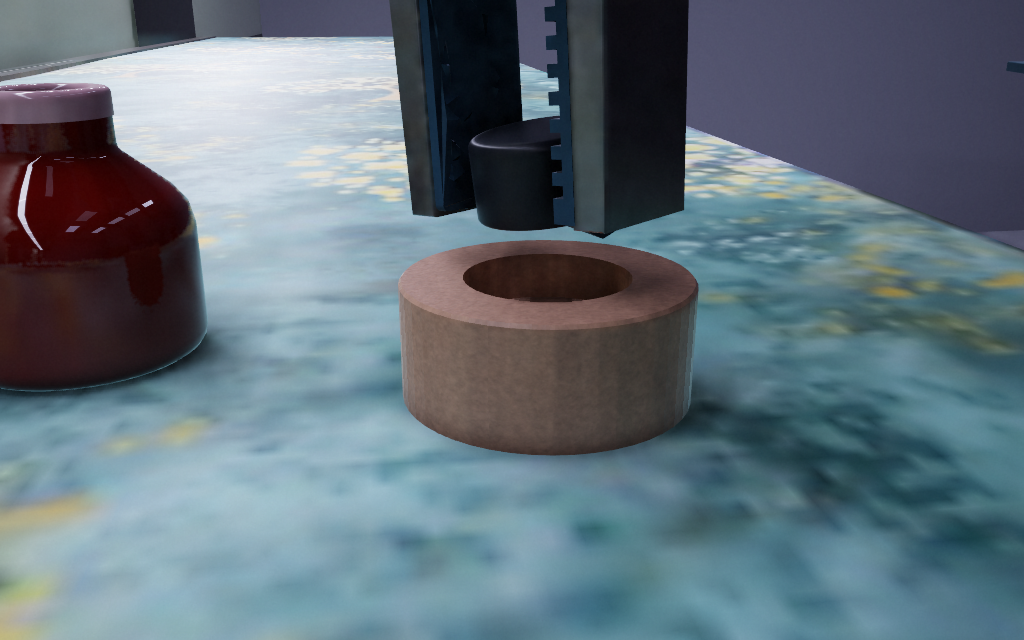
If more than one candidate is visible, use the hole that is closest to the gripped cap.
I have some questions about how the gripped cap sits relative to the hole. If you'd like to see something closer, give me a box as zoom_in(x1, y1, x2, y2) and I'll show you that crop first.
zoom_in(380, 90, 720, 430)
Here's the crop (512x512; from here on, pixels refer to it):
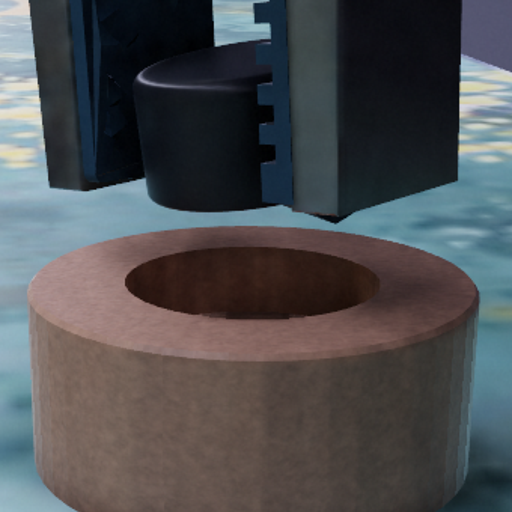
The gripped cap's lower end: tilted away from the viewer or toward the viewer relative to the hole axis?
Away
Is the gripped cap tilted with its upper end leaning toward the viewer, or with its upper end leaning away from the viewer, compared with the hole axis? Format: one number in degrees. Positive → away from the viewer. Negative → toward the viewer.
-3
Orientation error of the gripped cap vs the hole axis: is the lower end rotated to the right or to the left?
Right
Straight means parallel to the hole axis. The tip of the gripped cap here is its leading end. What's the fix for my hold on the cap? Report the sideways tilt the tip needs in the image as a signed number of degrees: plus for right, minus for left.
-9°
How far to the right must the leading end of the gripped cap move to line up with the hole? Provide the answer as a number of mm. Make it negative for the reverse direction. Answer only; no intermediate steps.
0
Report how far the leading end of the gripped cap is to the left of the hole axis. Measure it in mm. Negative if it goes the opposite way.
0
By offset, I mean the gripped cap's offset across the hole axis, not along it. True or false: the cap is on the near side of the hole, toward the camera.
False
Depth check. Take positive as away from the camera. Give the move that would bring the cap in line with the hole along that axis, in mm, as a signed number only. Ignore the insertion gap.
-7
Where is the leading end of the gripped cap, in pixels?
(257, 178)
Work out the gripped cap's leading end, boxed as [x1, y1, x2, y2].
[148, 147, 368, 213]
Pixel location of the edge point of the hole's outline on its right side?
(380, 281)
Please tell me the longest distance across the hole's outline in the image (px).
255
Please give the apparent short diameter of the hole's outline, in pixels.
73
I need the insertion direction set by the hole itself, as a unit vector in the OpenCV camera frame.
[0.00, 0.94, 0.33]
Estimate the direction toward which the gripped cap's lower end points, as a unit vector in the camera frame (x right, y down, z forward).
[0.15, 0.92, 0.37]
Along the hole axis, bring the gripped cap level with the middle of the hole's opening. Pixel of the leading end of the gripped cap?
(256, 262)
